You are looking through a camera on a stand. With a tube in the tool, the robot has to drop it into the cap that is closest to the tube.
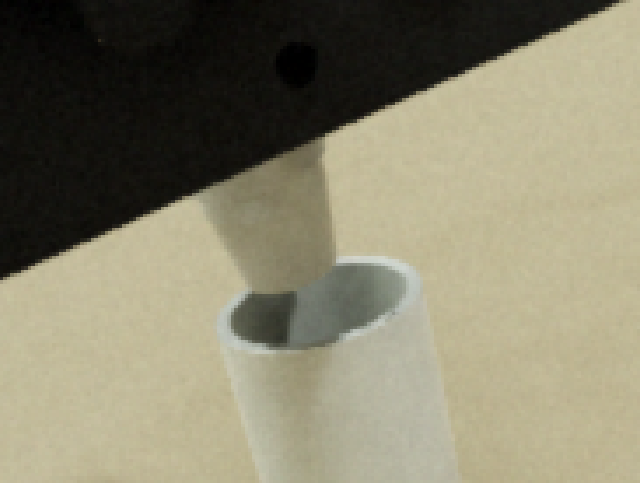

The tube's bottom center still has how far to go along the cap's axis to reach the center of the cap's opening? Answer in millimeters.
3.0 mm
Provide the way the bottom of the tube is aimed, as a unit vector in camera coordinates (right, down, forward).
[0.28, 0.89, 0.37]
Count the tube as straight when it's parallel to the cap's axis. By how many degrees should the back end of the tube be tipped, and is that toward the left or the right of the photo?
5°, toward the right.
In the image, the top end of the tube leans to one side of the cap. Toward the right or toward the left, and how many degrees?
Toward the left, 5°
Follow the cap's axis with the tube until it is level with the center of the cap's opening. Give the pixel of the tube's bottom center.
[303, 313]
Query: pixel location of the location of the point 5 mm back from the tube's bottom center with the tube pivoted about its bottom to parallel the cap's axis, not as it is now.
[278, 210]
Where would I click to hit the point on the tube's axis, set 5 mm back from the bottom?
[272, 214]
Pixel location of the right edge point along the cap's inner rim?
[406, 282]
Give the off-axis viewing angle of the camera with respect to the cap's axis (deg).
67
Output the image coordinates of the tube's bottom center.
[293, 274]
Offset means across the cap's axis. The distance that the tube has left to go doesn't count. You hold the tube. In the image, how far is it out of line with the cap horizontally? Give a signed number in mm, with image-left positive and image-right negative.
+1.2 mm
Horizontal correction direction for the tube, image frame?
right
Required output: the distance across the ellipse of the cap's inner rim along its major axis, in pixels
181
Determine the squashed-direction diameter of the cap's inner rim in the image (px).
71
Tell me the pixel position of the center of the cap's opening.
[318, 303]
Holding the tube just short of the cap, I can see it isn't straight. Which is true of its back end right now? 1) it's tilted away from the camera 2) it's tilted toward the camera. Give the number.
2
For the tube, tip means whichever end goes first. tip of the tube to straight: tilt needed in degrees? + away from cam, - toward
-3°
